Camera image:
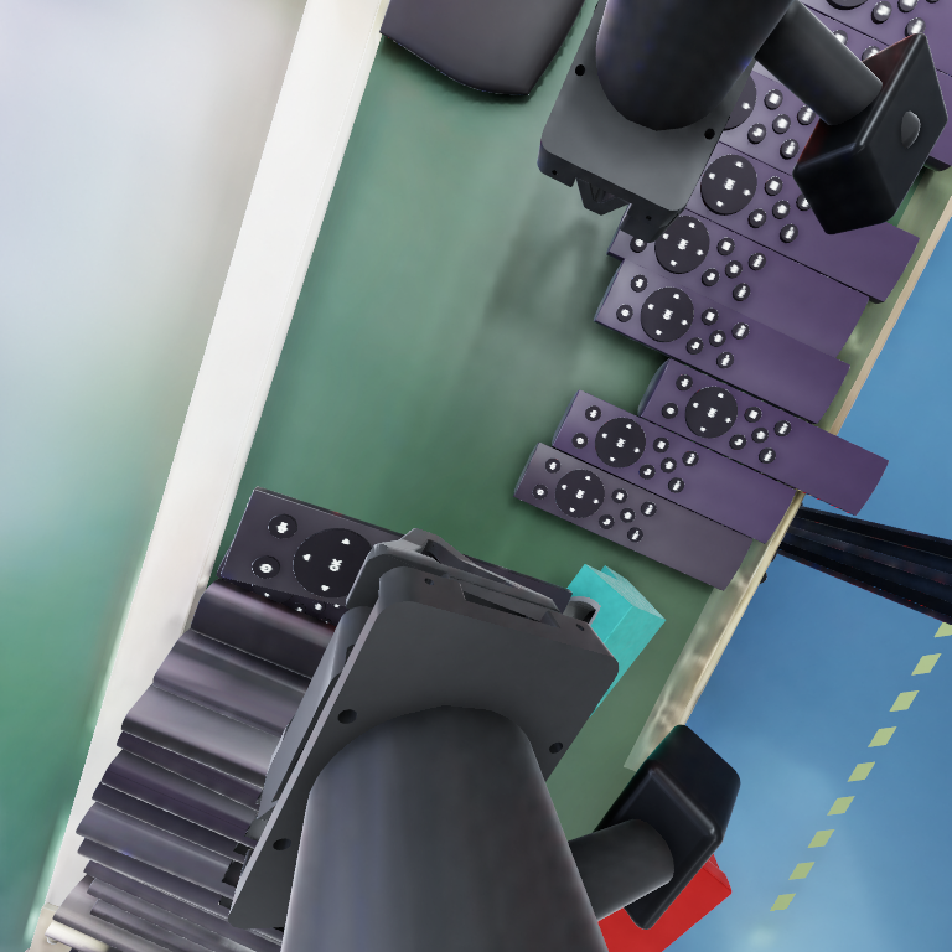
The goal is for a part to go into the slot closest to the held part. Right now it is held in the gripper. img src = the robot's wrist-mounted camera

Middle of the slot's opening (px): (563, 630)
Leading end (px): (550, 616)
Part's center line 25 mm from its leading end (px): (515, 606)
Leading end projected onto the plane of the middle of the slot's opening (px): (559, 619)
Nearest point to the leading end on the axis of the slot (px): (554, 628)
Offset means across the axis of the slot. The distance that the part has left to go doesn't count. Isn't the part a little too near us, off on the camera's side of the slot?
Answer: No
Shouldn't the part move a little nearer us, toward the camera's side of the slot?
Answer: Yes
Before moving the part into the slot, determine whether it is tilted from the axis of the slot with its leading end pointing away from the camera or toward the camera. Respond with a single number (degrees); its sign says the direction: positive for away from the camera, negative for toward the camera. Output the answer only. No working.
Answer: -15.6
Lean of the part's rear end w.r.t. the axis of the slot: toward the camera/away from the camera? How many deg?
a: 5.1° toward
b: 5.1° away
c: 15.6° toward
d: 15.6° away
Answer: d
